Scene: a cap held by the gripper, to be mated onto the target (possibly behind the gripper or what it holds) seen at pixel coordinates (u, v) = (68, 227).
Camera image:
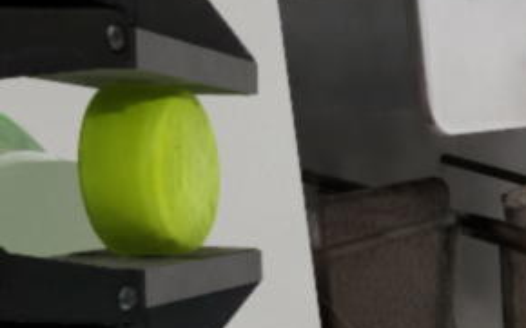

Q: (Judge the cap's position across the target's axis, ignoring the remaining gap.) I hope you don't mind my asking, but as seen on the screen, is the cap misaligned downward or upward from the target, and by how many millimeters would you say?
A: Upward, 10.5 mm
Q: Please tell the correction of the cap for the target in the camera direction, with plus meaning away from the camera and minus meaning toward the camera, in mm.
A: +4.7 mm
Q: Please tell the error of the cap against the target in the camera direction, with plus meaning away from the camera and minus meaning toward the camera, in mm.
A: -4.7 mm
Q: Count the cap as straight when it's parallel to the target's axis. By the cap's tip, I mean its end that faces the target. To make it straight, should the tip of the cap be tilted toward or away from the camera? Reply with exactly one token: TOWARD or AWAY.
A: AWAY
